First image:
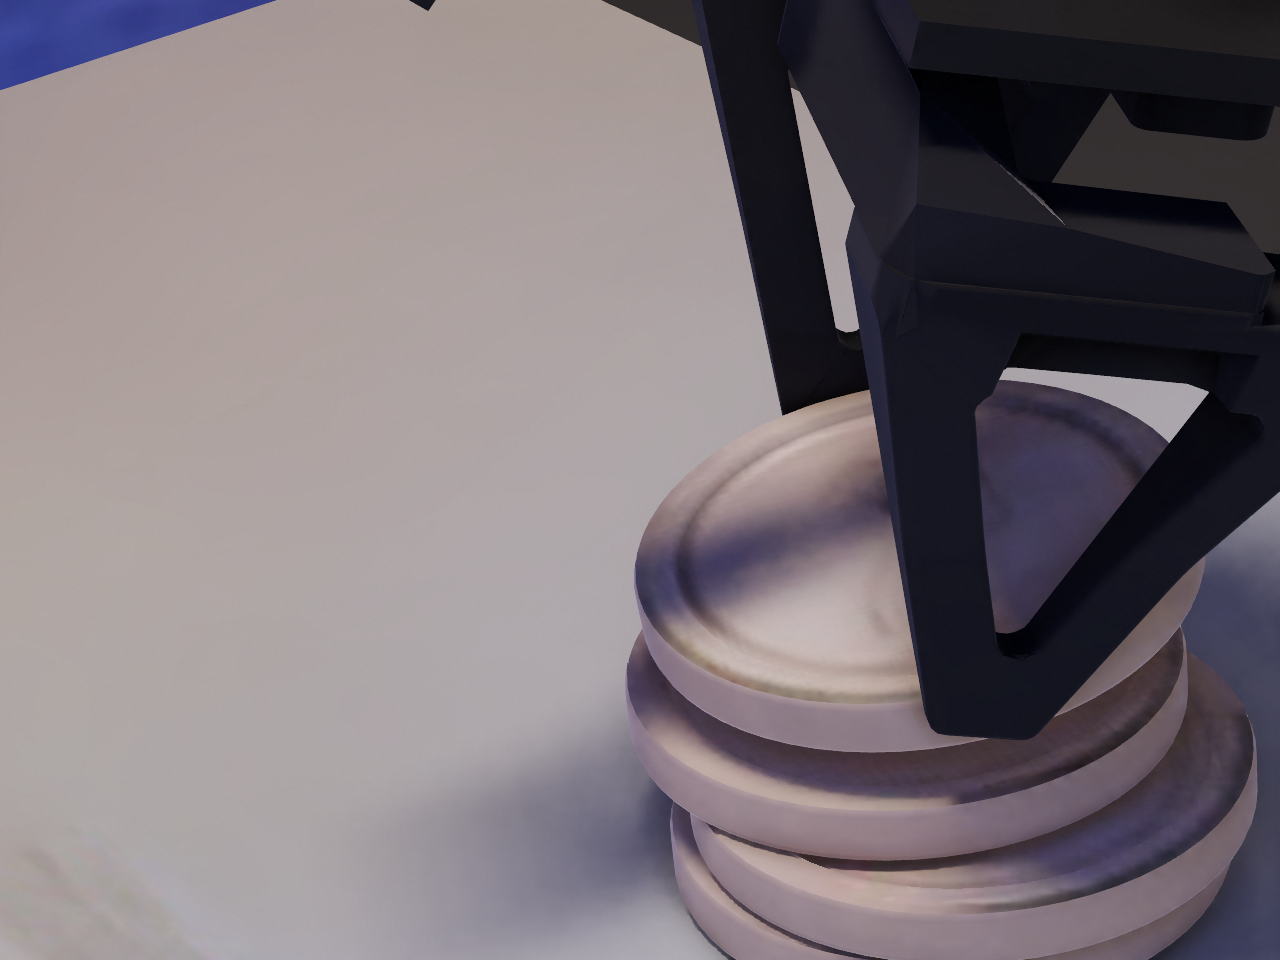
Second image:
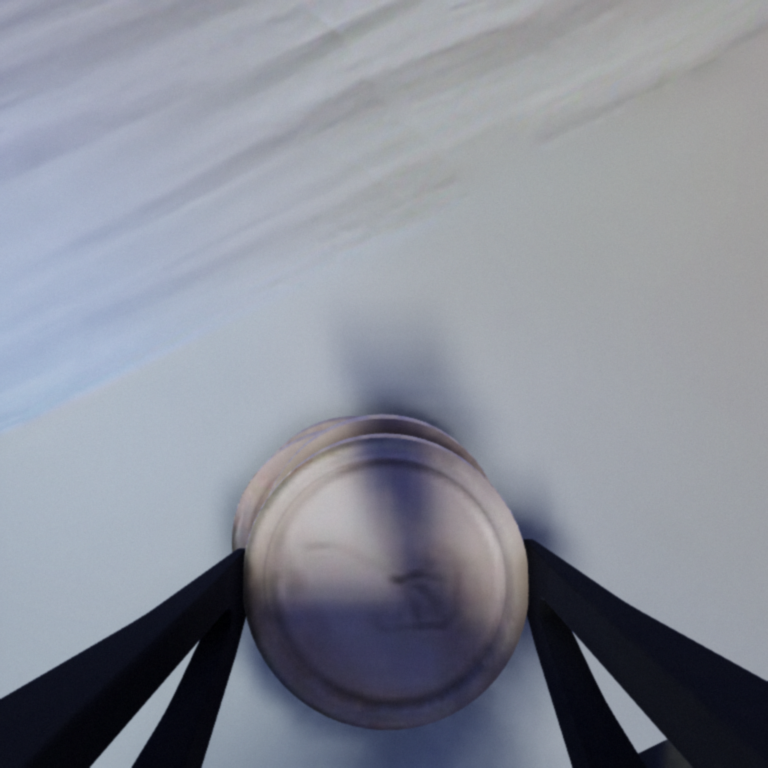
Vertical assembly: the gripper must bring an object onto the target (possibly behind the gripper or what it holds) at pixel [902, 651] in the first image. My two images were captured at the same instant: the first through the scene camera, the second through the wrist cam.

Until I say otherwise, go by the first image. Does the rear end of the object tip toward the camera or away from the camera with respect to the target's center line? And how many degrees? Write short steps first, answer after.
Leading end at x=921, y=581
10 mm back along its center line: x=912, y=522
If it were straight, that would be at x=917, y=519
The difference has a component of 2.6 px toward the camera
At about 3.58 px/mm, that's 2.6 / 3.58 = 0.7 mm
Its rear end leans asin(0.7 / 10) = 4° that way, so its leading end points away from the camera
=> Toward, 4°

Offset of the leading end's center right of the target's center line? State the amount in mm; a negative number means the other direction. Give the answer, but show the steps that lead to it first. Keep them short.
Leading end at x=921, y=581, target at x=902, y=651
Gap along the axis ≈ 10.7 mm
Pushed straight on, it lands at x=926, y=646
Its miss has a component of 23.9 px right
Scale that way ≈ 7.11 px/mm
Offset = 23.9 / 7.11 = 3.4 mm
=> 3.4

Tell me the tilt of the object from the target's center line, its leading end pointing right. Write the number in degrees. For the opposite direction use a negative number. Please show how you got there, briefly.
Leading end at x=921, y=581
10 mm back along its center line: x=912, y=522
If it were straight, that would be at x=917, y=519
The difference has a component of 5.5 px left
At about 7.25 px/mm, that's 5.5 / 7.25 = 0.8 mm
Its rear end leans asin(0.8 / 10) = 5° that way, so its leading end points right
=> 5

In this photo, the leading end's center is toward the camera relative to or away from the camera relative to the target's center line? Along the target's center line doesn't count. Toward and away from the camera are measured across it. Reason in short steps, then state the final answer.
The first image: leading end at x=921, y=581, target at x=902, y=651
The second image: leading end at x=385, y=567, target at x=383, y=538
Let g be the gap along the axis, d the offset away from the first image's camera, and s the offset to the right in the first image
s ≈ 3.4 mm
In the first image it looks 9.6 mm out along the axis: 0.85 g + 0.52 d = 9.6
In the second image it looks 0.0 mm across the axis (right is positive): 0.97 d - 0.24 s = 0.0
Solving: g = 10.8 mm, d = 0.8 mm
=> Away
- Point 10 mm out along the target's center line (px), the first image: x=898, y=590
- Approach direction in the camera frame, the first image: [0.10, 0.87, 0.48]
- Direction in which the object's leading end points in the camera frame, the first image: [0.17, 0.83, 0.53]
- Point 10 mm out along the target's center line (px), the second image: x=384, y=554
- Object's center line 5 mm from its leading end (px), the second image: x=384, y=575
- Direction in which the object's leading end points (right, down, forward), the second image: [0.02, 0.04, 1.00]
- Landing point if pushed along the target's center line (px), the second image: x=383, y=549
